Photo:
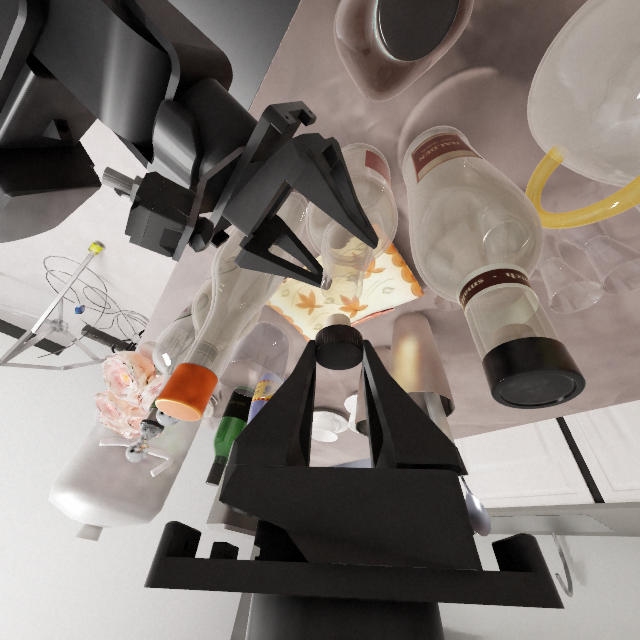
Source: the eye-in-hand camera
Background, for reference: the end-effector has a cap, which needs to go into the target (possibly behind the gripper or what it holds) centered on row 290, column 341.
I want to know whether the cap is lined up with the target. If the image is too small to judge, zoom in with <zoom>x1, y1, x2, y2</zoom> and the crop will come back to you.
<zoom>290, 250, 430, 390</zoom>
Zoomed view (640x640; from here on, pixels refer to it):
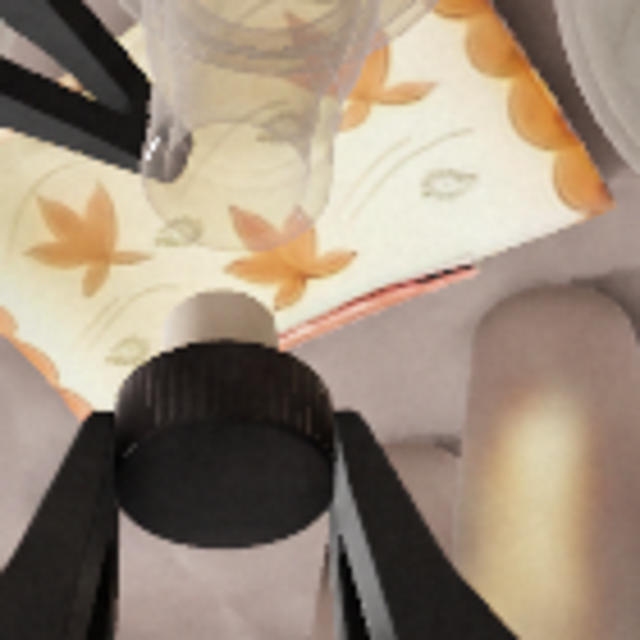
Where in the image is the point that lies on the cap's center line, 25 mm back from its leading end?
(223, 474)
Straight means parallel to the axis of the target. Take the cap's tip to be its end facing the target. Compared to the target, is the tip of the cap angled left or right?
Left.
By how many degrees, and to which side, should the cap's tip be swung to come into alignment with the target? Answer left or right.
7 degrees, right
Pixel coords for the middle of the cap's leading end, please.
(220, 324)
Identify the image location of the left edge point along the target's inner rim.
(161, 174)
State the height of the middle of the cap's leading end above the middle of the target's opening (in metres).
0.033 m
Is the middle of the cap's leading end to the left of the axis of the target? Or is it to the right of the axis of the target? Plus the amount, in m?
Right, 0.001 m
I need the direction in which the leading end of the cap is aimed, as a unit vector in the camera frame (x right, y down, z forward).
[0.03, -0.73, 0.68]
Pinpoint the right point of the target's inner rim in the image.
(308, 194)
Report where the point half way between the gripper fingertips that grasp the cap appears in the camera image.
(223, 441)
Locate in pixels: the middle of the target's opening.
(234, 184)
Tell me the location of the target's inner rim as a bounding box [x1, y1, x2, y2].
[162, 124, 308, 239]
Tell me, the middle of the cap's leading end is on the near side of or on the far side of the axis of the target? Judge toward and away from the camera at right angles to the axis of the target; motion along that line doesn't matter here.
Near side
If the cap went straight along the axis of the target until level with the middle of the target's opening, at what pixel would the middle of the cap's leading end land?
(241, 170)
